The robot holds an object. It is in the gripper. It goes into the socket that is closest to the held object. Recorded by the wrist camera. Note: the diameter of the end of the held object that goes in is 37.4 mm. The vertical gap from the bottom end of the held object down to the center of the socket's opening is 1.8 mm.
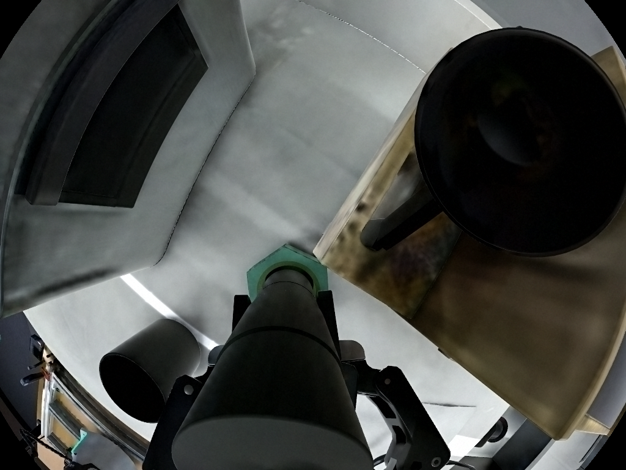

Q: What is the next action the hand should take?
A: It's lined up and straight, so slide it straight in.
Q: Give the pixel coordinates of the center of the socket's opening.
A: (288, 292)
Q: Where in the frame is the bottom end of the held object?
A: (287, 294)
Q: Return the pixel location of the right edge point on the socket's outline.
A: (315, 294)
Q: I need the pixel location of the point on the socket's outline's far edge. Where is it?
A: (286, 318)
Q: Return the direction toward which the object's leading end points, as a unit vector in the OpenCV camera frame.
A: [-0.08, 0.00, 1.00]
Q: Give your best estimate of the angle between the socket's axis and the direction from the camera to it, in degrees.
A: 15°
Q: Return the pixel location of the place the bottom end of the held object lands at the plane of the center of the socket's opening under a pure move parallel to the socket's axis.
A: (287, 293)
